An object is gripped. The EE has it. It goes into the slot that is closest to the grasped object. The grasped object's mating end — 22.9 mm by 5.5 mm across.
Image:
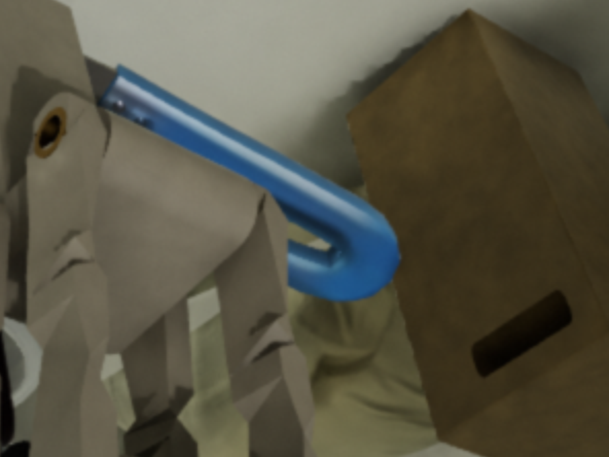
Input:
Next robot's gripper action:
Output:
Swing the object's rear end 4° down in the image and 10° towards the camera, pivoting on its leading end. Roll it 11° clockwise, as seen from its rear end. Shift the object 3.0 mm towards the camera. Then guide it straight in.
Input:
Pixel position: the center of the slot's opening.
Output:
[519, 334]
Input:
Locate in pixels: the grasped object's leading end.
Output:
[388, 276]
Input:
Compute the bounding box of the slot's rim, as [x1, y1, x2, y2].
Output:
[468, 286, 575, 380]
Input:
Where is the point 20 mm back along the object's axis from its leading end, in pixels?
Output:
[304, 232]
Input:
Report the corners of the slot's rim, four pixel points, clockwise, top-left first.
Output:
[468, 346], [560, 286], [575, 320], [480, 380]
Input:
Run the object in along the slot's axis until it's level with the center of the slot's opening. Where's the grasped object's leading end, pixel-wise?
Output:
[509, 328]
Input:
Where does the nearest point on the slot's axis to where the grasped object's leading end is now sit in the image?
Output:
[397, 281]
